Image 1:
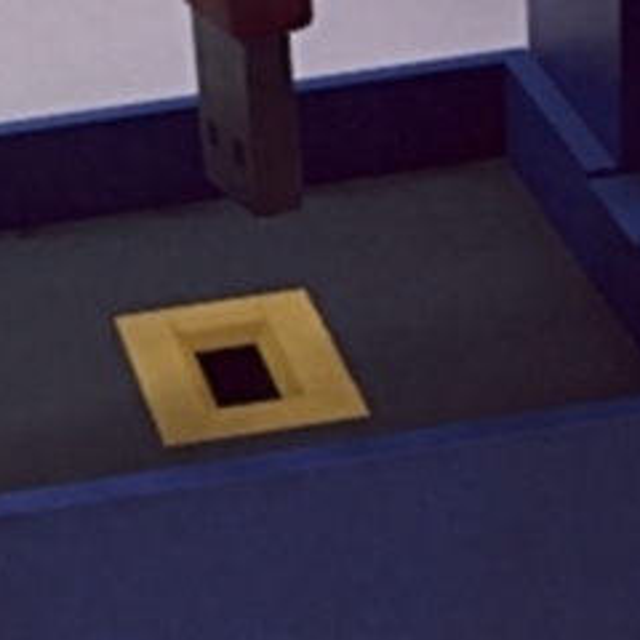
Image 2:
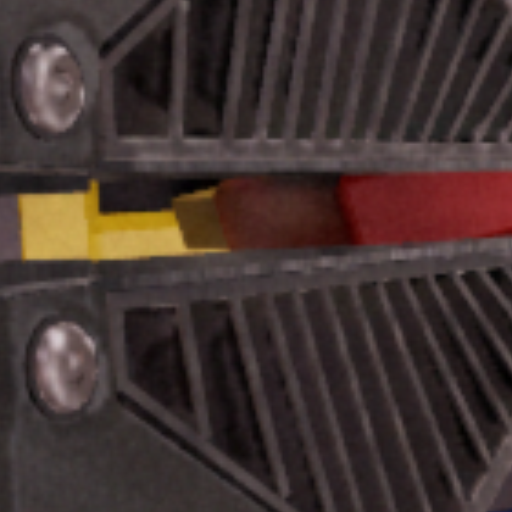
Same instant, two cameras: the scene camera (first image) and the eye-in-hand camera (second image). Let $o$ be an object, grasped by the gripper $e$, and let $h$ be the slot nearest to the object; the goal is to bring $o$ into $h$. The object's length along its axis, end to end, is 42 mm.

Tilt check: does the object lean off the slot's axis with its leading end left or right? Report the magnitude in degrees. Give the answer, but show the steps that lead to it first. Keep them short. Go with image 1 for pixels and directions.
Leading end at (254, 194)
10 mm back along its center line: (244, 84)
If it were straight, that would be at (247, 85)
The difference has a component of 2.2 px left
At about 11.91 px/mm, that's 2.2 / 11.91 = 0.2 mm
Its tail end leans asin(0.2 / 10) = 1° that way, so its leading end points right
Final answer: right, 1°
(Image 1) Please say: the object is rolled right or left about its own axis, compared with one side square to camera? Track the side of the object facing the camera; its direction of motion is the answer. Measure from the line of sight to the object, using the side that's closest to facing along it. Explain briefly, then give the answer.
Across its leading end, its midline runs from (230, 200) to (277, 188)
Square to the camera, that would run from (228, 196) to (279, 191)
So it's rolled about 22° right
Final answer: right
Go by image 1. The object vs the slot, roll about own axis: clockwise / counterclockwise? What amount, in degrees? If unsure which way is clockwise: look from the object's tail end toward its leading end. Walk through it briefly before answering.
Across its leading end, its midline runs from (230, 200) to (277, 188)
Matched to the slot, that would run from (228, 198) to (279, 190)
So it's rolled about 12° counterclockwise
Final answer: counterclockwise, 12°
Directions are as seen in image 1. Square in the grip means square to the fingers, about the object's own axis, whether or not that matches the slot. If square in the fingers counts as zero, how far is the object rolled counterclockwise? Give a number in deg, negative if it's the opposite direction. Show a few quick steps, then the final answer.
Across its leading end, its midline runs from (230, 200) to (277, 188)
Square in the fingers, that would run from (228, 198) to (279, 190)
So it's rolled about 13° counterclockwise
Final answer: +13
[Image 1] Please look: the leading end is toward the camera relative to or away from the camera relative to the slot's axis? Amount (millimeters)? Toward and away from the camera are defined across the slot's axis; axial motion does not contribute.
away, 0.5 mm
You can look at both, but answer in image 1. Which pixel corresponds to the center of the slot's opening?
(237, 363)
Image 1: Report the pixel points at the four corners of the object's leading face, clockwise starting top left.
(204, 178), (250, 166), (305, 210), (257, 223)
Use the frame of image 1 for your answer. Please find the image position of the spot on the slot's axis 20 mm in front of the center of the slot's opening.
(223, 153)
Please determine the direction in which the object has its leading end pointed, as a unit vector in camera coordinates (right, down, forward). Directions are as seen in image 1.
[0.11, 0.85, 0.51]
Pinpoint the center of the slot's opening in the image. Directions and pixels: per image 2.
(181, 178)
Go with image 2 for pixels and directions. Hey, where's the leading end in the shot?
(246, 206)
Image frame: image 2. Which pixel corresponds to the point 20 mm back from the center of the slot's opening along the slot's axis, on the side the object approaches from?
(260, 177)
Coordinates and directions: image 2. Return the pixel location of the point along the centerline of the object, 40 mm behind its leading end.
(445, 200)
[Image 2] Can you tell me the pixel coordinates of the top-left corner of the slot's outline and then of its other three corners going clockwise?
(87, 138), (265, 132), (271, 216), (93, 226)
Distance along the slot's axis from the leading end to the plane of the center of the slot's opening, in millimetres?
15.8 mm
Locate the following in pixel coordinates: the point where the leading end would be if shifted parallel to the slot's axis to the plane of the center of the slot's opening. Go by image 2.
(184, 205)
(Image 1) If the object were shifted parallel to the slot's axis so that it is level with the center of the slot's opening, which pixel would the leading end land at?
(264, 359)
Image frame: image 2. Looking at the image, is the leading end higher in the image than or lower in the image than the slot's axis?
lower
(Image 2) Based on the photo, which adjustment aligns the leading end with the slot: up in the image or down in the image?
up
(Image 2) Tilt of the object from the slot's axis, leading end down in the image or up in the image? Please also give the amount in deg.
down, 1°
